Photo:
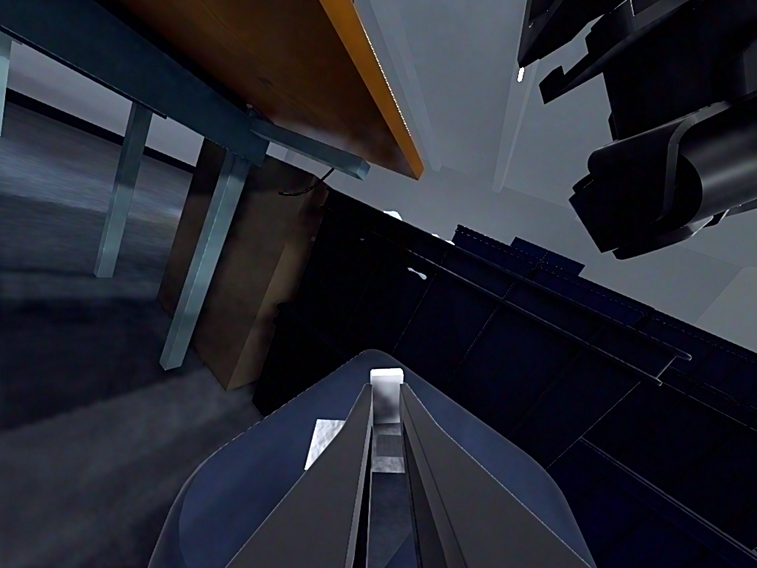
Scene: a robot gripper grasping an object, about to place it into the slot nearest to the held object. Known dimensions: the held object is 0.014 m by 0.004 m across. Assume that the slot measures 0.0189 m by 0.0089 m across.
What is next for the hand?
Tilt the object's rear end 6° right and 3° toward the camera, pivoting on its leading end. Shift the object 6.6 mm right and 8.8 mm toward the camera. Then push it straight in.
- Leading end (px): [386, 419]
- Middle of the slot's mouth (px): [397, 445]
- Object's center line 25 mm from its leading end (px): [386, 377]
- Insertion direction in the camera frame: [-0.07, 0.91, 0.41]
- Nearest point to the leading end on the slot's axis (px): [398, 442]
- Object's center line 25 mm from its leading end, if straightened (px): [391, 380]
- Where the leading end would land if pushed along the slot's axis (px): [386, 422]
